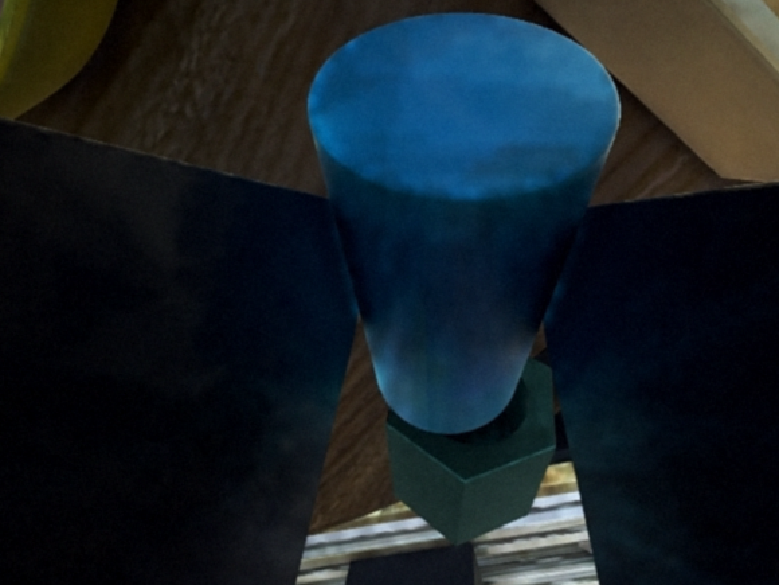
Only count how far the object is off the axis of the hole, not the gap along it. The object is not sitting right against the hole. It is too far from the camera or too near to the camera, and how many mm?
Too near to the camera, by 13.4 mm.

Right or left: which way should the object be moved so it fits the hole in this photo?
right

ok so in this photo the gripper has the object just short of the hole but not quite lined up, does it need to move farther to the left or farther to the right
farther to the right

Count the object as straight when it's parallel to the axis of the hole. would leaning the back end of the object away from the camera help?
yes

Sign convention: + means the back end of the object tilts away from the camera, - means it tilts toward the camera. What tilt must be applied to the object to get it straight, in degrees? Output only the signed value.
+13

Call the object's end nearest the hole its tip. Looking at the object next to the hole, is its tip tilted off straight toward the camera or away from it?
Its tip is tilted off away from the camera.
